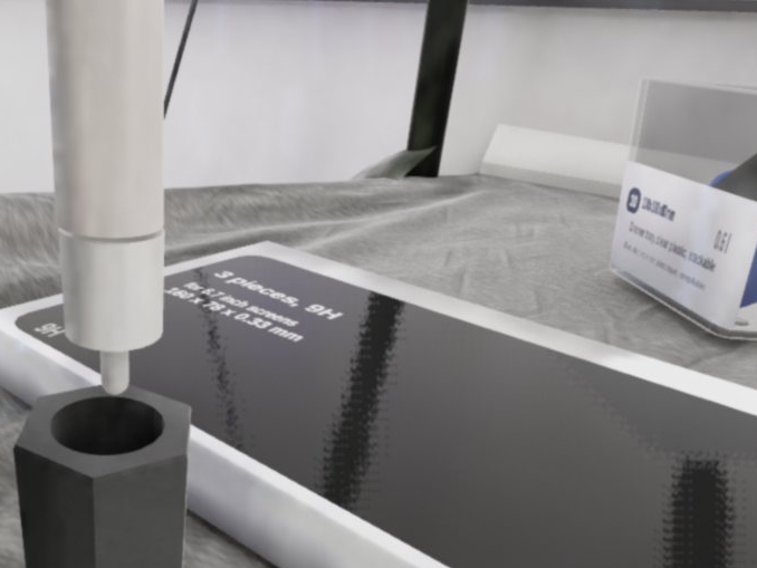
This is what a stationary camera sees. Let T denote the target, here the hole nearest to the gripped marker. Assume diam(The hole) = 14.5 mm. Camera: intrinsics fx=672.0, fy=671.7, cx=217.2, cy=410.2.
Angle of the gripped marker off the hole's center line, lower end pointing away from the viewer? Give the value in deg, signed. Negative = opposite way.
0
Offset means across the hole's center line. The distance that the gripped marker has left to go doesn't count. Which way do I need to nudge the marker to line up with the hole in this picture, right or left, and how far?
Left, 1.0 mm
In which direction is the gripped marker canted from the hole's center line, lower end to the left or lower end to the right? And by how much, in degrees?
0°
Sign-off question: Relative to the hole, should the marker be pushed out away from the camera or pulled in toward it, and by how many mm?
In toward the camera, 2.6 mm
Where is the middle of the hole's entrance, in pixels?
[107, 423]
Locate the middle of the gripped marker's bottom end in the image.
[115, 393]
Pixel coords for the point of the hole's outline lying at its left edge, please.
[49, 424]
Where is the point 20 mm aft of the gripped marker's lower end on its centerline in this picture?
[112, 239]
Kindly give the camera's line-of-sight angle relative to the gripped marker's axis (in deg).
61
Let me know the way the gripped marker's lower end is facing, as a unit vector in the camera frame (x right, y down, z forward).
[-0.06, 0.86, 0.51]
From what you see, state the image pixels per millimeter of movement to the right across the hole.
7.9
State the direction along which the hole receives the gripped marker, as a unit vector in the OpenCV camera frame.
[-0.06, 0.86, 0.50]
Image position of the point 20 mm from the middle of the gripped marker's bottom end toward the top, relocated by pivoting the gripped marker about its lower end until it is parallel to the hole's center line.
[113, 239]
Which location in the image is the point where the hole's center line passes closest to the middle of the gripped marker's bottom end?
[107, 403]
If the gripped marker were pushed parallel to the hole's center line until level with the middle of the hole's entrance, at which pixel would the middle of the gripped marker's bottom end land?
[115, 413]
